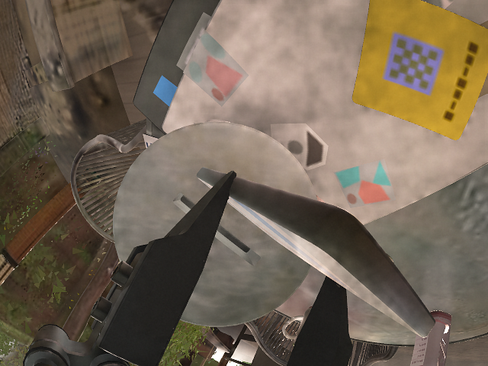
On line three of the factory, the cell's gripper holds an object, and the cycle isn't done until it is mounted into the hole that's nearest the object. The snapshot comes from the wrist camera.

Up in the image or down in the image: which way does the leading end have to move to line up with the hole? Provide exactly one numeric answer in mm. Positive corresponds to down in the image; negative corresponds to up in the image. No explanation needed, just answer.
15.9
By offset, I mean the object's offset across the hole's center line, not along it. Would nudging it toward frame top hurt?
Yes
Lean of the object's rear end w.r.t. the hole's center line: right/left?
Right
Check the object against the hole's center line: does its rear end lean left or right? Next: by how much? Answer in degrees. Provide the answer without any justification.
12.7° right
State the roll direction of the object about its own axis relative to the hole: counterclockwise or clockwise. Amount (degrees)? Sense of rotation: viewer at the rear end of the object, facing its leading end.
0.5° counterclockwise
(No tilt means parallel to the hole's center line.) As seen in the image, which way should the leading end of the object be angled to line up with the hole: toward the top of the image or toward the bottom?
bottom
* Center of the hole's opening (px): [217, 230]
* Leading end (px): [241, 206]
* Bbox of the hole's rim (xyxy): [171, 191, 261, 266]
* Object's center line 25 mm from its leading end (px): [258, 216]
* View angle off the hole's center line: 9.3°
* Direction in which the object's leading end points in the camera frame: [-0.34, -0.11, 0.93]
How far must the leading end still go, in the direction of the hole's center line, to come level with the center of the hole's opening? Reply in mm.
Hard to tell from nearly end-on: about 1 to 17 mm. A side view would help.
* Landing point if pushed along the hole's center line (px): [239, 204]
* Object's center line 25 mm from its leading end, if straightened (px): [247, 209]
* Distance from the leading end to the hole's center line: 20.8 mm
